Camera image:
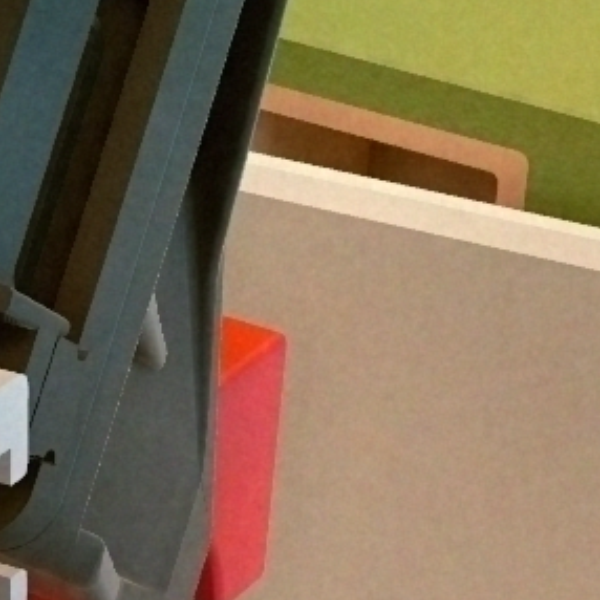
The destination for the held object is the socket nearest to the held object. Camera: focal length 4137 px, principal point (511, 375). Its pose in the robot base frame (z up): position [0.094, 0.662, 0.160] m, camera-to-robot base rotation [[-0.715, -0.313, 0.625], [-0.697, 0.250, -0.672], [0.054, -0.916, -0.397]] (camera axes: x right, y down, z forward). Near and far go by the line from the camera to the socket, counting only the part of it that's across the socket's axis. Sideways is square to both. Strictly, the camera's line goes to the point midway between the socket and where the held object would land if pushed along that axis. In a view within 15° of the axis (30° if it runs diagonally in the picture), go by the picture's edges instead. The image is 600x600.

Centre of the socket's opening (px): (362, 263)
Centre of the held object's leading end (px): (155, 417)
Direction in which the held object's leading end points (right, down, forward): [0.41, -0.35, 0.84]
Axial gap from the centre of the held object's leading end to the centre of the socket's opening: 53.9 mm
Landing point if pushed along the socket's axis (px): (386, 251)
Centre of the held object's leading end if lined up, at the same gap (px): (130, 429)
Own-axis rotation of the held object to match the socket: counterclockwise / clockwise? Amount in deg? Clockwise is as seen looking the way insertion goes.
Counterclockwise, 1°
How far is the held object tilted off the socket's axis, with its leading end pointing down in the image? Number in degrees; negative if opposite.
0
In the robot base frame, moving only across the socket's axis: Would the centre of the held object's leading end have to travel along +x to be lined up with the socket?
Yes
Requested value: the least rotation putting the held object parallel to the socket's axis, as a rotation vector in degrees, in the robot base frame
[0, 0, 0]
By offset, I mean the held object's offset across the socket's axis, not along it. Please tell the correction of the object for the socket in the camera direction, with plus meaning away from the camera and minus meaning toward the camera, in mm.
+3.6 mm
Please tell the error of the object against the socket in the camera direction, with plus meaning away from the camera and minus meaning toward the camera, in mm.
-3.6 mm
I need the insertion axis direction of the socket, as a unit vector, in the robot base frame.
[0.34, -0.94, 0.00]
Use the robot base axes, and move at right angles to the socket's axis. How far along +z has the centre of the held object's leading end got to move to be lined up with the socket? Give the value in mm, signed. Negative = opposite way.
-2.1
